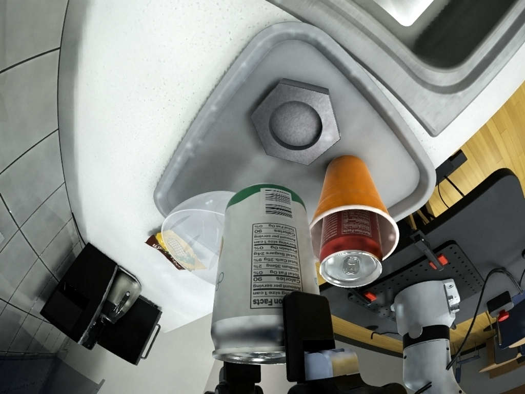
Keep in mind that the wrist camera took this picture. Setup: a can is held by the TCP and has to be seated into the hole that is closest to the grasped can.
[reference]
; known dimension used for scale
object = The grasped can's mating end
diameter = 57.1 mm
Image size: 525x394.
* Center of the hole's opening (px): [295, 126]
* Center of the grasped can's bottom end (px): [265, 206]
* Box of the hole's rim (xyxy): [268, 100, 322, 150]
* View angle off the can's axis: 46°
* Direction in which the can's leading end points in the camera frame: [0.00, -0.68, 0.73]
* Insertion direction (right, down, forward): [0.24, -0.63, 0.74]
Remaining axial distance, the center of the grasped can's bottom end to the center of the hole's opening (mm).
Hard to tell at this size: probably 91 to 117 mm. A closer look would settle it.
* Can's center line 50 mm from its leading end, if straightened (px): [246, 262]
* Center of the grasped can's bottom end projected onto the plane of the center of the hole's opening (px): [288, 139]
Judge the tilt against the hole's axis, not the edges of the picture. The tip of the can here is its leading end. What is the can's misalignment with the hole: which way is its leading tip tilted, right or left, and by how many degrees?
Left, 14 degrees
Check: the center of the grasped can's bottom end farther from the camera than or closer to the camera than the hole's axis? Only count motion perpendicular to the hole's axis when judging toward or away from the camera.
Farther
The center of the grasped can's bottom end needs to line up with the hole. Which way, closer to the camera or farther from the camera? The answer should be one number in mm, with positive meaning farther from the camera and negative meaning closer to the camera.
-17.9
